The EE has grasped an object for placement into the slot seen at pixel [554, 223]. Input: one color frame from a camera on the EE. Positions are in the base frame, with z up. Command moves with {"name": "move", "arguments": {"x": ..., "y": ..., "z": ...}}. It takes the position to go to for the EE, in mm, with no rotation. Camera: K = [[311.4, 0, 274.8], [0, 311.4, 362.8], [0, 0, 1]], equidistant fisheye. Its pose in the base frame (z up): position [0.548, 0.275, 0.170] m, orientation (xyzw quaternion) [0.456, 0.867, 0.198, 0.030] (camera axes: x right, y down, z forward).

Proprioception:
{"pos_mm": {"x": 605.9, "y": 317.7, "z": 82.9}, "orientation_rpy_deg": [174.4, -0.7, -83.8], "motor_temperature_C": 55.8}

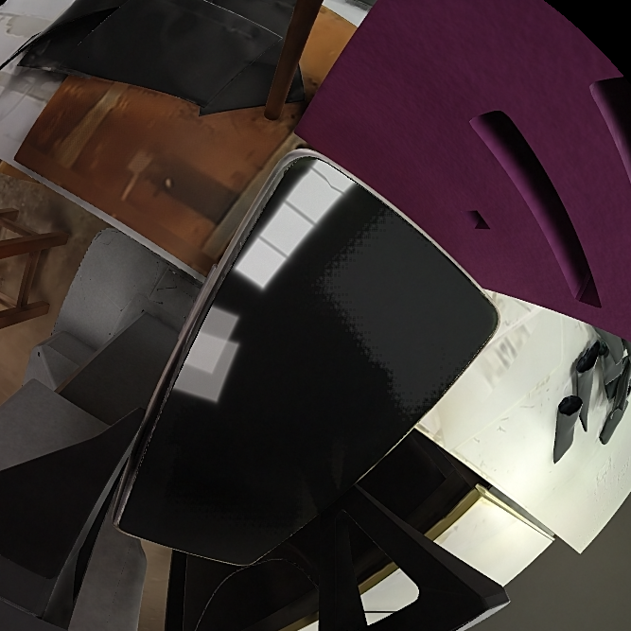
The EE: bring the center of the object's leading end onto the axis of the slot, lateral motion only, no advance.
{"name": "move", "arguments": {"x": 605.9, "y": 347.1, "z": 93.4}}
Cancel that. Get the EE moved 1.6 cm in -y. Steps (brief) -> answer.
Now at {"x": 605.9, "y": 317.7, "z": 82.9}
Move by {"x": 0.0, "y": -16.0, "z": 0.0}
x: 605.9 + 0.0 = 605.9
y: 317.7 - 16.0 = 301.7
z: 82.9 + 0.0 = 82.9
=> {"name": "move", "arguments": {"x": 605.9, "y": 301.7, "z": 82.9}}
